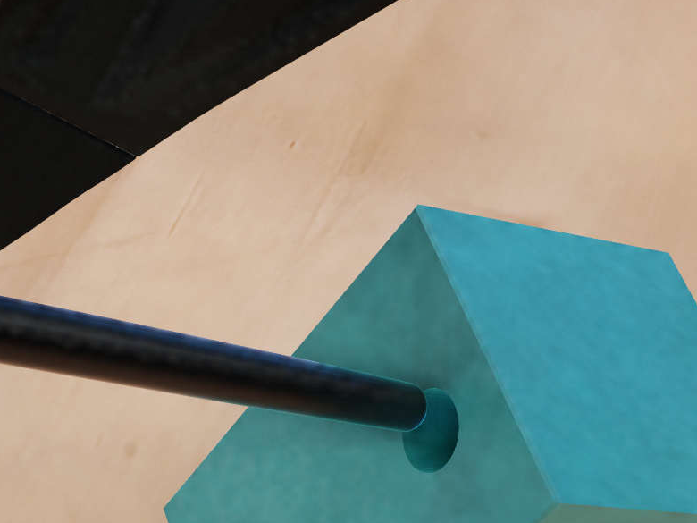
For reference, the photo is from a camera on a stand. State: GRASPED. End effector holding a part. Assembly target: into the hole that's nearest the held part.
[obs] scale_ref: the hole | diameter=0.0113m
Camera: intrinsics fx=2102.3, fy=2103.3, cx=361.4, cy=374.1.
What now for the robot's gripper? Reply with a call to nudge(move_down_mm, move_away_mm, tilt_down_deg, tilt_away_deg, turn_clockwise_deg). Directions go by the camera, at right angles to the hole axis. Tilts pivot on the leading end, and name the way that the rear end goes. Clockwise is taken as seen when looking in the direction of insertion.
nudge(2.6, -1.0, 3, 2, 0)
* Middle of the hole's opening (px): (430, 430)
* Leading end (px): (416, 409)
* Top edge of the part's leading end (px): (419, 385)
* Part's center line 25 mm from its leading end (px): (270, 381)
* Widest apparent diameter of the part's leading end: 48 px
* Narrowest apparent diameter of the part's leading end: 32 px
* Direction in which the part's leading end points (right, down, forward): [0.74, 0.15, 0.65]
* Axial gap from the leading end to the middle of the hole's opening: 2.0 mm
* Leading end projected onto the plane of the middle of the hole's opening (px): (427, 410)
